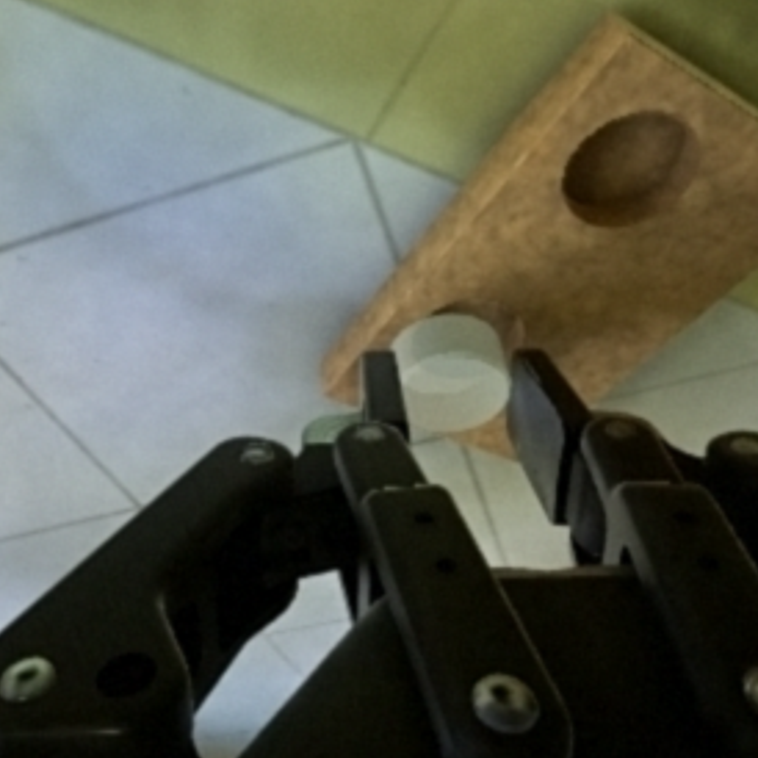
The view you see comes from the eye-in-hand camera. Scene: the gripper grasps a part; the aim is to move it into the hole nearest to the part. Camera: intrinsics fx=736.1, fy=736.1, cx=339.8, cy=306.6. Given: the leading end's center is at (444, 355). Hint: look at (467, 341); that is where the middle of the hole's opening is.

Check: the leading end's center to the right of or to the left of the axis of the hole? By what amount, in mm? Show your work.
Leading end at (444, 355), hole at (467, 341)
Gap along the axis ≈ 5.9 mm
Pushed straight in, it lands at (441, 338)
Its miss has a component of 25.1 px to the left
Scale that way ≈ 4.14 px/mm
Offset = 25.1 / 4.14 = 6.1 mm
Answer: Left, 6.1 mm
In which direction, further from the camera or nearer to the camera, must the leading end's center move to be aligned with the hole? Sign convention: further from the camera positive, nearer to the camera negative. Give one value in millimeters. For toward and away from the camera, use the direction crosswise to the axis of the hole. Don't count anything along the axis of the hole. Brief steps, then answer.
Leading end at (444, 355), hole at (467, 341)
Gap along the axis ≈ 5.9 mm
Pushed straight in, it lands at (441, 338)
Its miss has a component of 8.5 px nearer to the camera
Scale that way ≈ 2.82 px/mm
Offset = 8.5 / 2.82 = 3.0 mm
Answer: 3.0
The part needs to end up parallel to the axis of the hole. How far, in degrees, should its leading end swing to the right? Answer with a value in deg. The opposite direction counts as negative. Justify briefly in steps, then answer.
Leading end at (444, 355)
10 mm back along its center line: (450, 387)
If it were straight, that would be at (451, 388)
The difference has a component of 0.3 px to the left
At about 4.43 px/mm, that's 0.3 / 4.43 = 0.1 mm
Its tail end leans asin(0.1 / 10) = 1° that way, so its leading end points to the right
Answer: -1
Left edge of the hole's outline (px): (412, 353)
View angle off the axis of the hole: 47°
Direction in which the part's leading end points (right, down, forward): [-0.03, -0.66, 0.75]
